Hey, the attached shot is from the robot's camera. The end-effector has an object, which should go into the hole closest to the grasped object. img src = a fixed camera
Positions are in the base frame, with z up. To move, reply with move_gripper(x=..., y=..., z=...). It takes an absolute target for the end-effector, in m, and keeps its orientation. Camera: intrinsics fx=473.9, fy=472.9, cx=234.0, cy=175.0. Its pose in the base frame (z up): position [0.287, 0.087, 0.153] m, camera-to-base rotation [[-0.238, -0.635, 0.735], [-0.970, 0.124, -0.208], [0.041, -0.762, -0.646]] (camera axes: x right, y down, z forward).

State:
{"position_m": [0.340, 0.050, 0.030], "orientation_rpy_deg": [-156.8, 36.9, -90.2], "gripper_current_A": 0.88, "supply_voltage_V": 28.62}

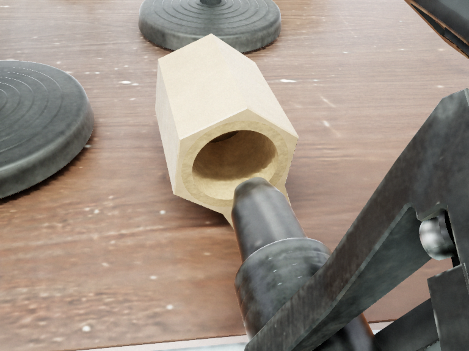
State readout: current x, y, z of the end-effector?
[0.340, 0.050, 0.030]
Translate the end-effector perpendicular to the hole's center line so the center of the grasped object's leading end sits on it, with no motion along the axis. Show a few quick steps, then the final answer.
Now at [0.340, 0.050, 0.030]
Move by [0.000, 0.003, 0.000]
x: 0.340 + 0.000 = 0.340
y: 0.050 + 0.003 = 0.053
z: 0.030 + 0.000 = 0.030
Final answer: move_gripper(x=0.340, y=0.053, z=0.030)
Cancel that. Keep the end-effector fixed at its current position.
move_gripper(x=0.340, y=0.050, z=0.030)
